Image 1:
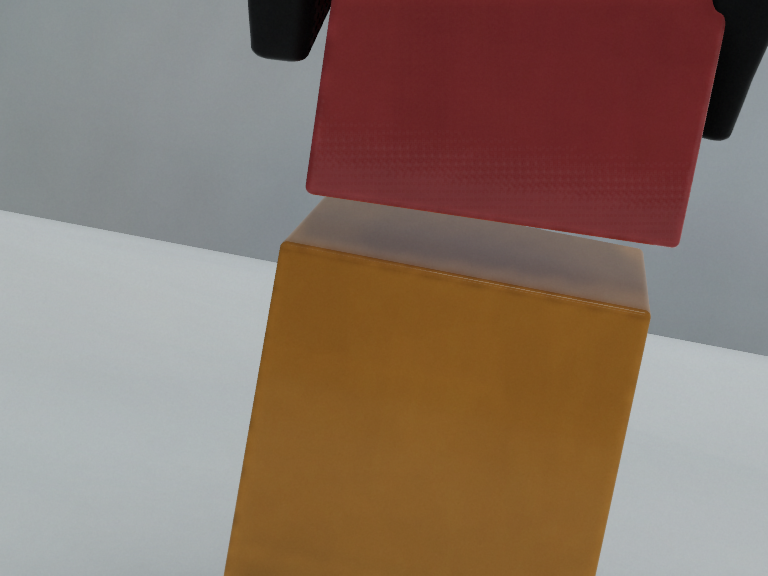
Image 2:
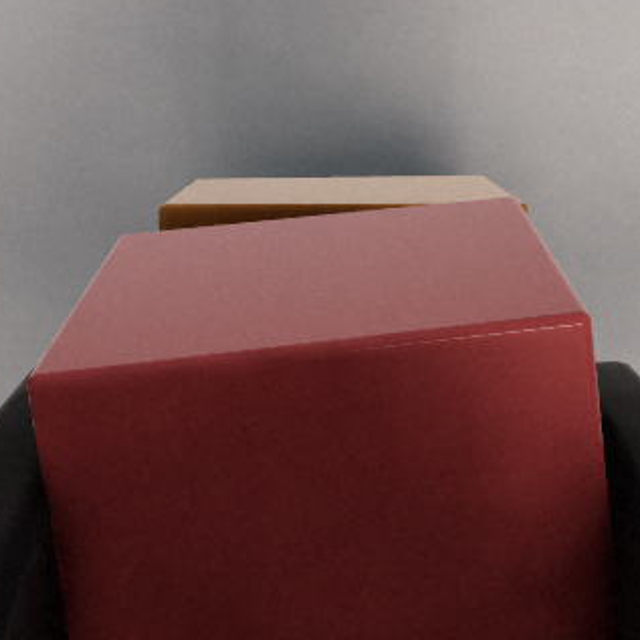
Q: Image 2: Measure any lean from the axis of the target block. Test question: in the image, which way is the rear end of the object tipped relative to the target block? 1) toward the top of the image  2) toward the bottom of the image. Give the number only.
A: 2
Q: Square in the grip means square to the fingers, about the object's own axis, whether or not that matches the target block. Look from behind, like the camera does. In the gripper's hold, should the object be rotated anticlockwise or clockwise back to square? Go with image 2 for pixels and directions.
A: It should be rotated clockwise by 8 degrees.
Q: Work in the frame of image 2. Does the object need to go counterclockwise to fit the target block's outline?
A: No
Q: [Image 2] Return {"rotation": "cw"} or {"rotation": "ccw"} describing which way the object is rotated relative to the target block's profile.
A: {"rotation": "ccw"}
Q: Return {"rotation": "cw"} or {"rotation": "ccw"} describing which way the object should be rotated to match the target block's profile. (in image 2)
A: {"rotation": "cw"}
